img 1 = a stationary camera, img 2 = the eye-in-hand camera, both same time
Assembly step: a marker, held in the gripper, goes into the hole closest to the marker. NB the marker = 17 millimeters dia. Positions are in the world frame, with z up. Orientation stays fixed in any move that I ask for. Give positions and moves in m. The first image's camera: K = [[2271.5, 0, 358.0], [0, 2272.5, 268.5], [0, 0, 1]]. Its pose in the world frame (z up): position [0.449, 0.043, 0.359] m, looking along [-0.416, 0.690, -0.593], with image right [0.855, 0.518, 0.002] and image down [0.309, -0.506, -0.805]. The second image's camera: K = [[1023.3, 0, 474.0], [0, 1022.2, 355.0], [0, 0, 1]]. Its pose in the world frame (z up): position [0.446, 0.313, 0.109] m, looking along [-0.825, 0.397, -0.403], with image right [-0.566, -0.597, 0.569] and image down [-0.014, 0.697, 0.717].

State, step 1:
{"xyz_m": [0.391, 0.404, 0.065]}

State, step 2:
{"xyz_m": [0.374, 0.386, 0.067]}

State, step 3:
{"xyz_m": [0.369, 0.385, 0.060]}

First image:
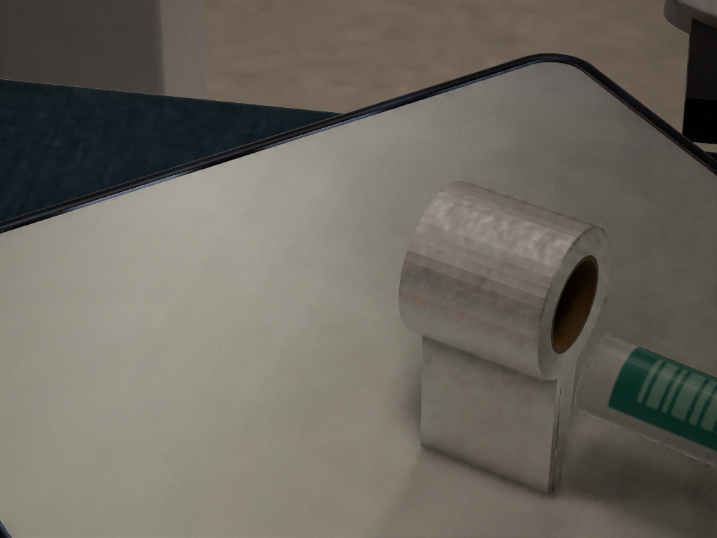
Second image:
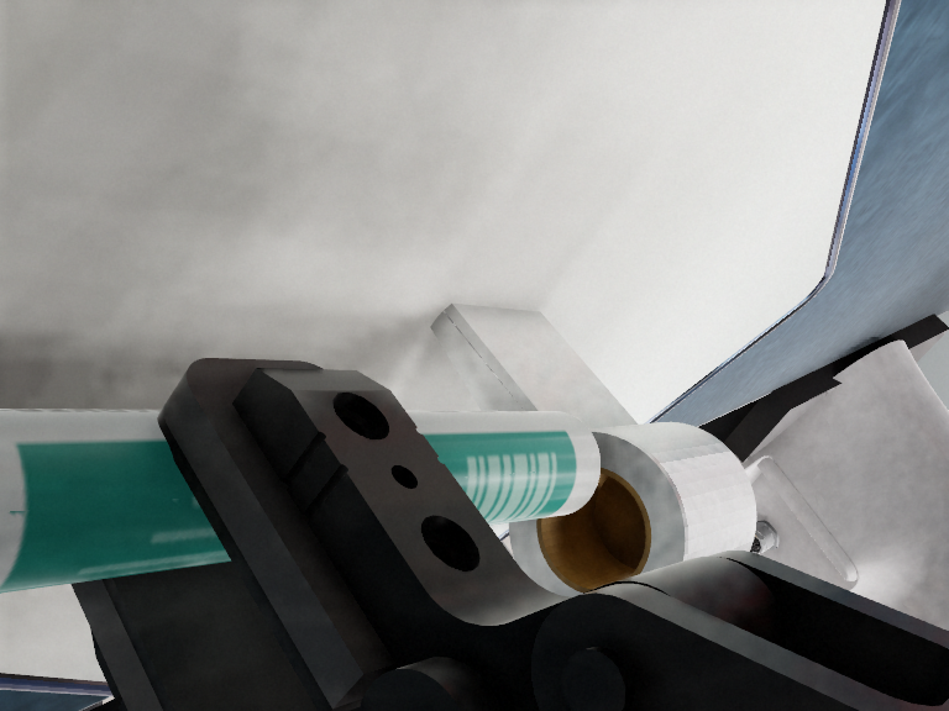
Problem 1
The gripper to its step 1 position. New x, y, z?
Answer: [0.391, 0.404, 0.065]
